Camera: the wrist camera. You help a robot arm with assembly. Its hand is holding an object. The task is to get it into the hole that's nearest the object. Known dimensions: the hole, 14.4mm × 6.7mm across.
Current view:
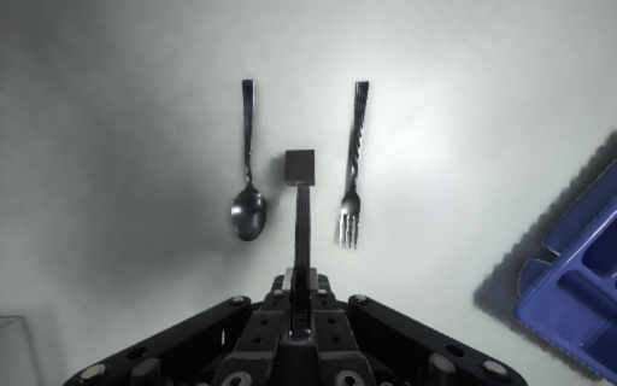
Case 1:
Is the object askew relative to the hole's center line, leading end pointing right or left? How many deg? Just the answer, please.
0°
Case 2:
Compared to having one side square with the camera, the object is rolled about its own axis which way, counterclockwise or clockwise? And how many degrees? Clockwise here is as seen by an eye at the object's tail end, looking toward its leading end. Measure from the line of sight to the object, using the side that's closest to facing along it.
Hard to tell from this view: probably between 34° clockwise and 11° counterclockwise. A closer look or another angle would help.
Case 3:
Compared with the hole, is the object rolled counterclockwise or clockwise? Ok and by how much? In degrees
Unclear from this view: probably between 47° clockwise and 3° clockwise. A closer look or another angle would help.
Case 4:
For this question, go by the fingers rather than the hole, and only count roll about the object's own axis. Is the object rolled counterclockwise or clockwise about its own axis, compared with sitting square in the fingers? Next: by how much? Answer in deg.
Hard to tell from this view: somewhere between 37° clockwise and 7° counterclockwise. A closer look or another angle would help.
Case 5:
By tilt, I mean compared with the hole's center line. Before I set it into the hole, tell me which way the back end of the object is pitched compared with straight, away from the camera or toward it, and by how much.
Toward the camera by 21°
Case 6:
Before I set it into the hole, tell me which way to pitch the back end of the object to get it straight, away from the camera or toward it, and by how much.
Away from the camera by 21°
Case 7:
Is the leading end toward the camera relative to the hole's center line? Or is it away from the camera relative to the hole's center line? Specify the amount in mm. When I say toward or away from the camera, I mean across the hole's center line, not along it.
Unclear from this view: somewhere between 7 mm toward and 7 mm away. I'd look again from closer, or from another side.
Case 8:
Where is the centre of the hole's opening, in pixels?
(303, 182)
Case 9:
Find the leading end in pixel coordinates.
(303, 184)
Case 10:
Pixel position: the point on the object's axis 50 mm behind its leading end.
(302, 228)
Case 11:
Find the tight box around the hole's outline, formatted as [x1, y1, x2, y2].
[295, 181, 310, 184]
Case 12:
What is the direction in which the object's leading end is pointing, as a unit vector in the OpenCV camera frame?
[0.00, -0.76, 0.64]
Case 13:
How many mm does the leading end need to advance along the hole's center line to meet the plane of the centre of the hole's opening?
2 mm
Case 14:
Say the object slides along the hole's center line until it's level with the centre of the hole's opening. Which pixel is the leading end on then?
(303, 182)
